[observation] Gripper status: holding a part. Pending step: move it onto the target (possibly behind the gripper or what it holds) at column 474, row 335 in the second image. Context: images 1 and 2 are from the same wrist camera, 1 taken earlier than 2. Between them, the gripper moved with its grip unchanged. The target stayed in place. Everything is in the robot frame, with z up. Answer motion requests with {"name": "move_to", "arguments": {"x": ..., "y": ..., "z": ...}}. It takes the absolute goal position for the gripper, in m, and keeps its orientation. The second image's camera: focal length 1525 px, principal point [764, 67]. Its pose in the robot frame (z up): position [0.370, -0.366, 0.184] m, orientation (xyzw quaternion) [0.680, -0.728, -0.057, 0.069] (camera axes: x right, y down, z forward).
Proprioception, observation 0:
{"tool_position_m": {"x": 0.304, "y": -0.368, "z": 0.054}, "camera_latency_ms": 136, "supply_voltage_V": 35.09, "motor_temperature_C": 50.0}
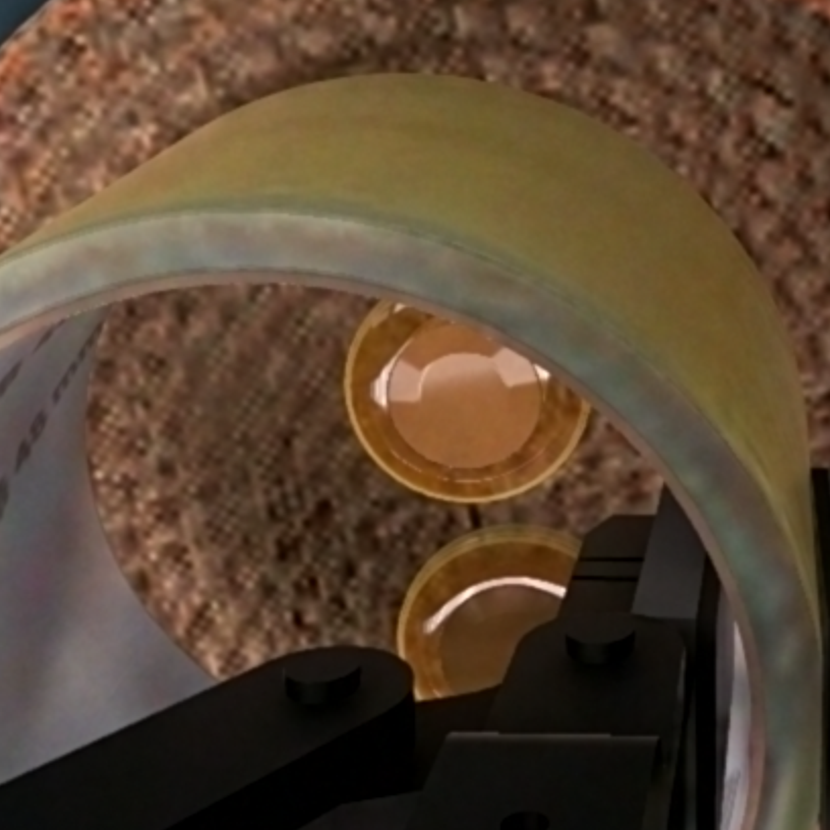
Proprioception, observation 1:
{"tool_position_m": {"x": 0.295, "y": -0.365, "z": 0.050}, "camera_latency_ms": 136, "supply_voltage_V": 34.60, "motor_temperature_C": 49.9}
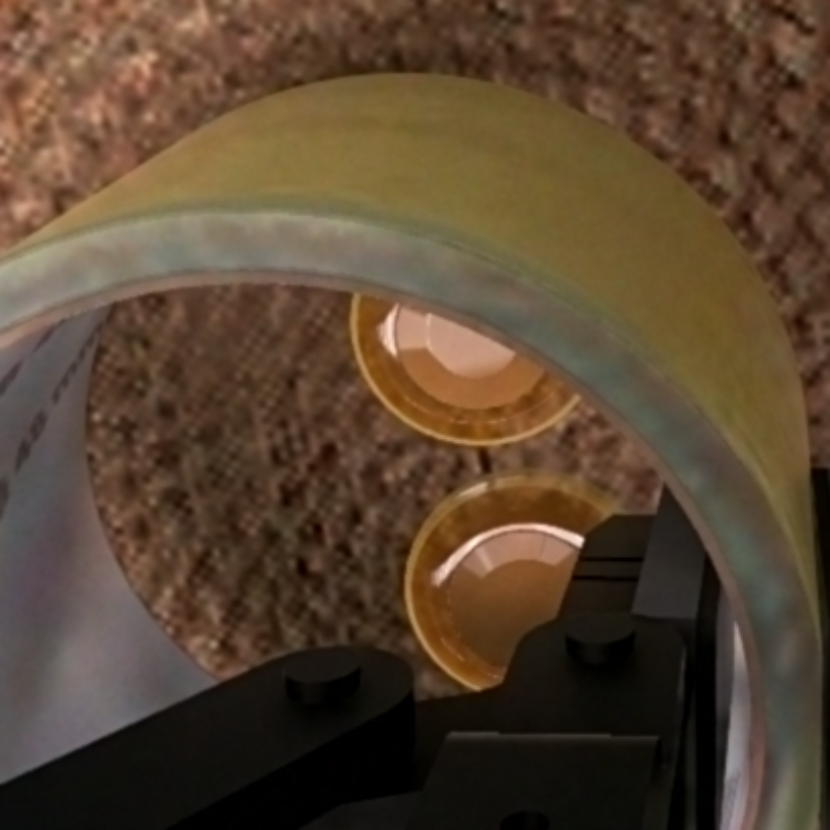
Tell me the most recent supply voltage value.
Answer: 34.60 V
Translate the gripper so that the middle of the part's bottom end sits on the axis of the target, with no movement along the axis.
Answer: {"name": "move_to", "arguments": {"x": 0.307, "y": -0.372, "z": 0.050}}
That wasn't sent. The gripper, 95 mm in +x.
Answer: {"name": "move_to", "arguments": {"x": 0.390, "y": -0.365, "z": 0.050}}
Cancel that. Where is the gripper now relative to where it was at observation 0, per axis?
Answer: {"x": -0.009, "y": 0.003, "z": -0.004}
